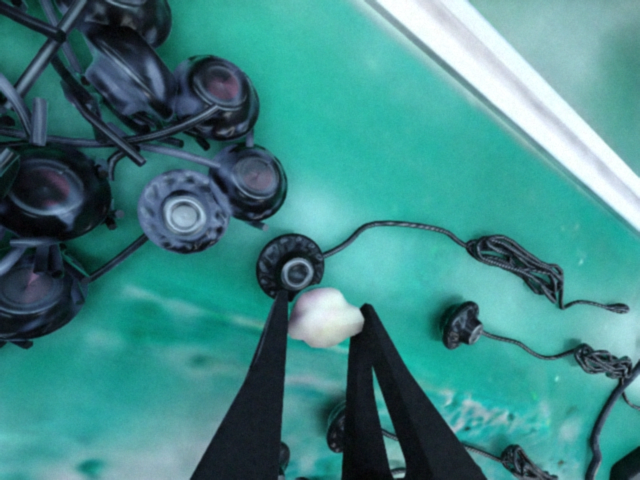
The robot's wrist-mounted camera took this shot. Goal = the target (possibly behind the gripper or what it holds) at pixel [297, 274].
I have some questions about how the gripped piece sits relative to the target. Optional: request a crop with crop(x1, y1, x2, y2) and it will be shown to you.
crop(260, 220, 380, 340)
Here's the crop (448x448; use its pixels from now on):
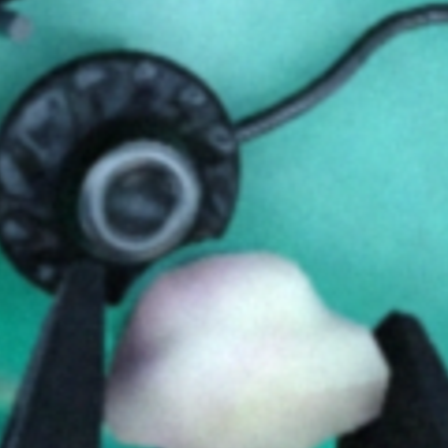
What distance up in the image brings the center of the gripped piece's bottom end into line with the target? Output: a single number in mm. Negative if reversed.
7
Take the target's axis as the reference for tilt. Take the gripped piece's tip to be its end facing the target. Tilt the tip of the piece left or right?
Left
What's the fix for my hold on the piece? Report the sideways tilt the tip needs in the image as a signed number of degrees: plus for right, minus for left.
-12°
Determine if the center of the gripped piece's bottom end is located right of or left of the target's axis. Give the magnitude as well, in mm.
left, 1 mm
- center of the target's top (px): (141, 202)
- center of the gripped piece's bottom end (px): (217, 337)
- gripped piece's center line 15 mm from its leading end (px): (240, 403)
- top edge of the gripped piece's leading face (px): (218, 239)
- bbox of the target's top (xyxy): [78, 140, 200, 264]
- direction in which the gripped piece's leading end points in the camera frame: [-0.17, -0.24, 0.96]
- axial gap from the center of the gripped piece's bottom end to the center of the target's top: 34 mm
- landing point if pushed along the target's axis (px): (134, 248)
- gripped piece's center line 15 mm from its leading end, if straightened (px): (268, 392)
